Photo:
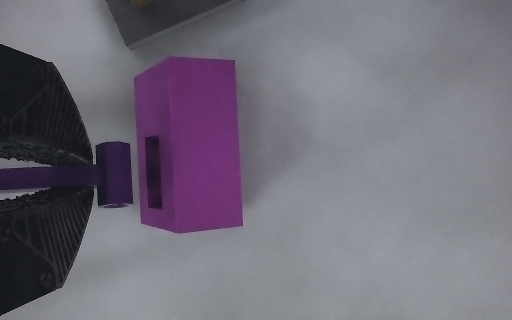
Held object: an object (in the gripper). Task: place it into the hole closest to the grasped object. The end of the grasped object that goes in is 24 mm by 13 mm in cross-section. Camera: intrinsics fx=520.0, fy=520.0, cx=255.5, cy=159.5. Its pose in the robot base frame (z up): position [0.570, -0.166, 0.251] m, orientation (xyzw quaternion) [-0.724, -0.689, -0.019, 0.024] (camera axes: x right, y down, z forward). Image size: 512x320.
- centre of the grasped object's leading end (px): (131, 174)
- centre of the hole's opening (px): (153, 172)
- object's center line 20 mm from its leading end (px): (77, 177)
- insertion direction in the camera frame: [0.87, -0.04, 0.49]
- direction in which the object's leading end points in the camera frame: [0.96, -0.04, 0.26]
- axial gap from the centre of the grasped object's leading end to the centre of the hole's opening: 8.5 mm
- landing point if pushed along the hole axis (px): (152, 173)
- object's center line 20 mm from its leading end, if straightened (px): (78, 177)

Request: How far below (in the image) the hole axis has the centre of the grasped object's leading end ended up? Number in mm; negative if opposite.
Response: +0.4

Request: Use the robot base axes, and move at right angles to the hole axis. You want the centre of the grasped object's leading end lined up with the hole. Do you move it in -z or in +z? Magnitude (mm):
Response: 1.0 mm +z

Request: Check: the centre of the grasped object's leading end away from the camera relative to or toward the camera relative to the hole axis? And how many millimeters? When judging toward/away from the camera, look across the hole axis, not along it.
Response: 1.1 mm away

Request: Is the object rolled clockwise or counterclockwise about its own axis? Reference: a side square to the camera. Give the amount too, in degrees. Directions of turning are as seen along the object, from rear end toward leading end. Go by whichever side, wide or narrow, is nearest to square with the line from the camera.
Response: 11° counterclockwise

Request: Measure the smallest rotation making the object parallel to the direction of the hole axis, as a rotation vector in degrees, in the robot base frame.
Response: [-14, 0, 0]

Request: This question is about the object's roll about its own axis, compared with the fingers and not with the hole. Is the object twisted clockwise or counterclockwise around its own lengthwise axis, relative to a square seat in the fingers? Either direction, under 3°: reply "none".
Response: counterclockwise

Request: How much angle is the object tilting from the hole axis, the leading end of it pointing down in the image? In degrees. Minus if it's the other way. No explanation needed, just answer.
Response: 0

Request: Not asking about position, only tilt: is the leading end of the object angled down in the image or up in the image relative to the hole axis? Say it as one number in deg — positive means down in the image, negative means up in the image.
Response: 0

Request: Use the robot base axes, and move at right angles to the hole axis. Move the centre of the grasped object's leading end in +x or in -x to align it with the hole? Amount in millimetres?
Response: 0.4 mm -x

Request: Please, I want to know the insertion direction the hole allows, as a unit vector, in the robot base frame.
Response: [0.00, 0.90, -0.44]

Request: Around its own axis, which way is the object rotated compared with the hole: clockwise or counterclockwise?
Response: counterclockwise

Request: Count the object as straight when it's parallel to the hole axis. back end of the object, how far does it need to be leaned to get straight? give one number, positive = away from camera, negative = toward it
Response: -14°
